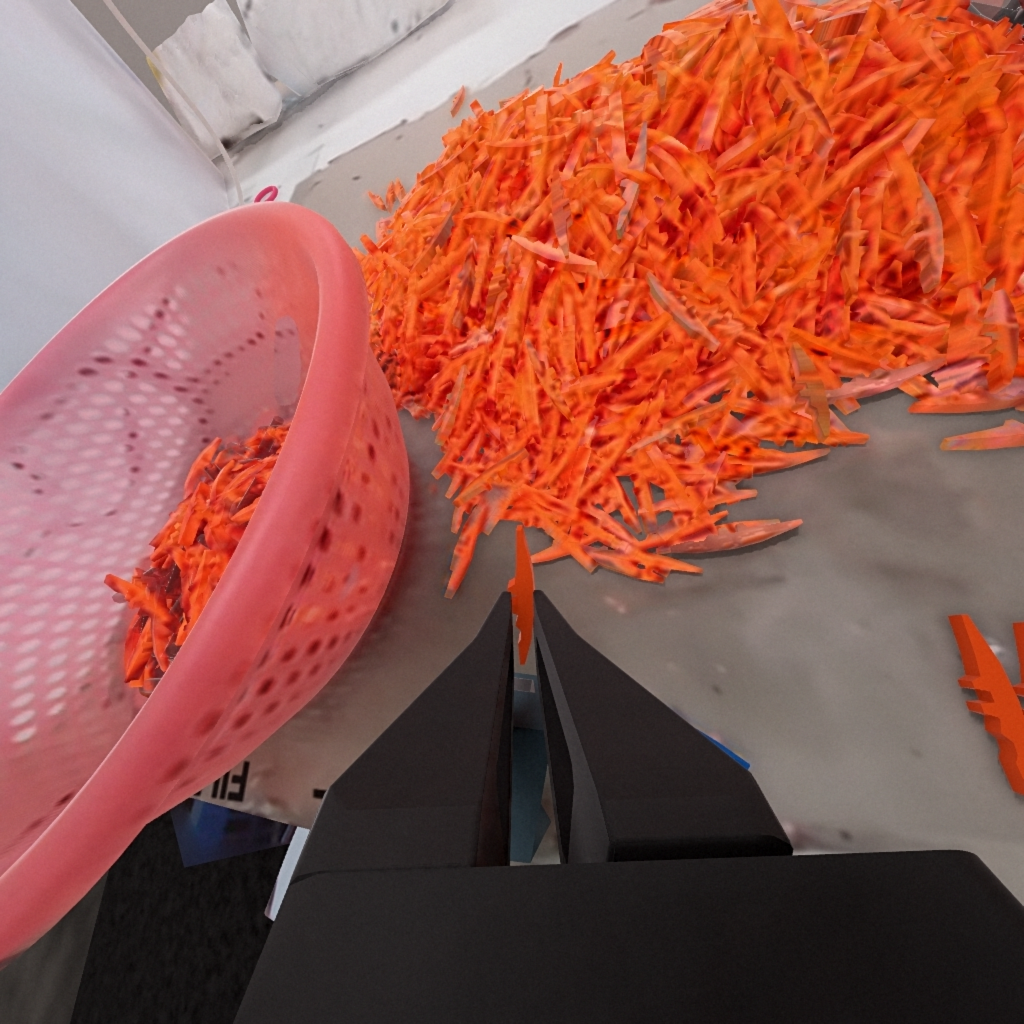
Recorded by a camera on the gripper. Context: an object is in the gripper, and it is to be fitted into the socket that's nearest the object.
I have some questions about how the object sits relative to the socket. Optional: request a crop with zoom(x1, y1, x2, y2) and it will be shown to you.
zoom(430, 580, 600, 750)
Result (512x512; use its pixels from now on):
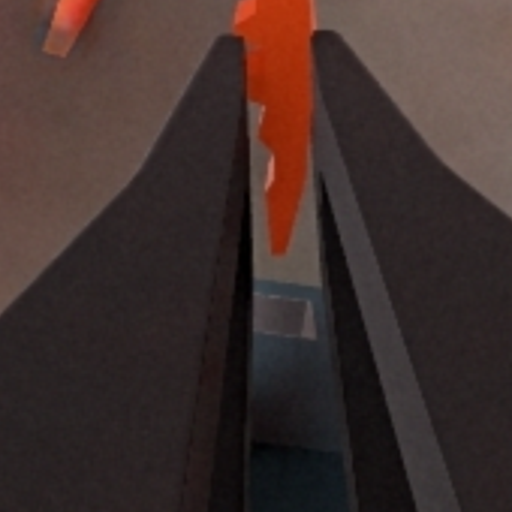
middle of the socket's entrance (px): [266, 313]
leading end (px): [281, 239]
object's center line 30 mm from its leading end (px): [279, 2]
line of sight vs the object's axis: 51°
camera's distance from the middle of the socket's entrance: 14.2 cm
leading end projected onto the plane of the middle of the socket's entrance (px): [262, 346]

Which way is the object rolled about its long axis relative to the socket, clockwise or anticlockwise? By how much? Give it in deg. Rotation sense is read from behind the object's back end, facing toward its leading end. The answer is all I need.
clockwise, 7°

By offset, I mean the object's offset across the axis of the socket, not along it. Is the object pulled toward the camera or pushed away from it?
pulled

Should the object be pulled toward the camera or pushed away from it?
pushed

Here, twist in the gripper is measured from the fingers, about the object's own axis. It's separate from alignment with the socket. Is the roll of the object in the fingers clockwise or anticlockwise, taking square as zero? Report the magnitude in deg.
clockwise, 6°

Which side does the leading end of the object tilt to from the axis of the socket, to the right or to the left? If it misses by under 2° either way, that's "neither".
right

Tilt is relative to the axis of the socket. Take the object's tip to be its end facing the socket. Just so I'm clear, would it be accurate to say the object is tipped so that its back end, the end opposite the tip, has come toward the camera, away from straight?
Yes
